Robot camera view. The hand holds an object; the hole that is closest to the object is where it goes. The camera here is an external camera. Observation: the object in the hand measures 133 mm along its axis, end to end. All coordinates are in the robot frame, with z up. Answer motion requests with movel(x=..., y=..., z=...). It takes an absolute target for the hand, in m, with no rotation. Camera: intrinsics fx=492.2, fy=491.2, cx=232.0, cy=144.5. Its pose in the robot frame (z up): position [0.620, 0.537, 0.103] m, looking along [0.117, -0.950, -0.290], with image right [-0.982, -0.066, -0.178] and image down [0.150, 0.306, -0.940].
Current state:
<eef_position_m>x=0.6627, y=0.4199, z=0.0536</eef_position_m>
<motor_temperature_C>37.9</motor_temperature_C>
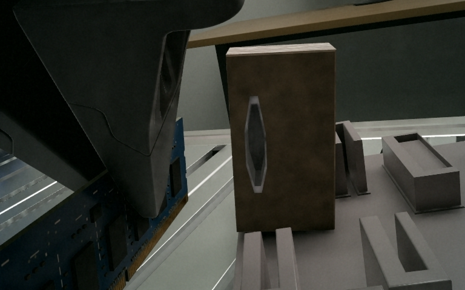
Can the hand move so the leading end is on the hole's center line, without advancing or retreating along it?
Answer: movel(x=0.6391, y=0.4198, z=0.0474)

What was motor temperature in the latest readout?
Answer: 37.9 C
